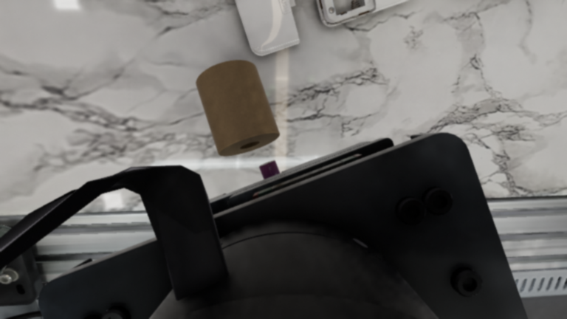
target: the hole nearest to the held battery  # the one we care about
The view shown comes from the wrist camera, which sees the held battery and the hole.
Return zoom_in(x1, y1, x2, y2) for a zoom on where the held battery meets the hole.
zoom_in(200, 110, 300, 210)
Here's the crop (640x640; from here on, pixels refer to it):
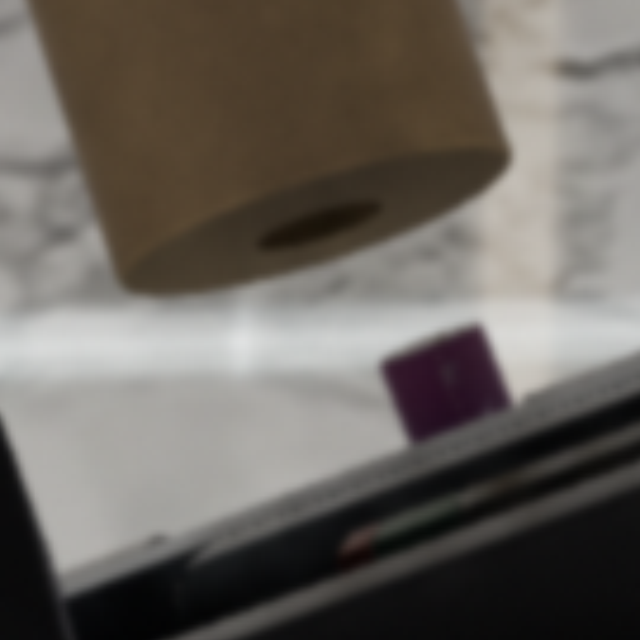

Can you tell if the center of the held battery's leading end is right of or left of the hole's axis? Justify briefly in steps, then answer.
Leading end at (427, 337), hole at (320, 226)
Gap along the axis ≈ 13.3 mm
Pushed straight in, it lands at (381, 201)
Its miss has a component of 65.6 px right
Scale that way ≈ 10.94 px/mm
Offset = 65.6 / 10.94 = 6.0 mm
Answer: Right

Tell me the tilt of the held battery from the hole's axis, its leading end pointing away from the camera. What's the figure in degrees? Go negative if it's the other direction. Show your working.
If it were straight, the held battery would be seen about 83° from end-on
It's seen about 94° from end-on
Its rear end leans 94 - 83 = 11° away from the camera, so its leading end points towards the camera
Answer: -11

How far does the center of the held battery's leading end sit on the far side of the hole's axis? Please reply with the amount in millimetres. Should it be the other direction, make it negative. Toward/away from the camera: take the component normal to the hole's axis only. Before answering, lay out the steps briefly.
Leading end at (427, 337), hole at (320, 226)
Gap along the axis ≈ 13.3 mm
Pushed straight in, it lands at (381, 201)
Its miss has a component of 4.2 px towards the camera
Scale that way ≈ 2.24 px/mm
Offset = 4.2 / 2.24 = 1.9 mm
Answer: -1.9
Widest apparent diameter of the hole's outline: 131 px
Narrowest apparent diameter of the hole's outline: 27 px
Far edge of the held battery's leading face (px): (425, 334)
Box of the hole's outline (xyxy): [257, 201, 381, 249]
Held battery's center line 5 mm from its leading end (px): (448, 388)
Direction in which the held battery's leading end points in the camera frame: [-0.36, -0.93, -0.08]
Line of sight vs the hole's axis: 78°
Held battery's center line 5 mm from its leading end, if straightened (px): (445, 389)
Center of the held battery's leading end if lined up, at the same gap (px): (365, 361)
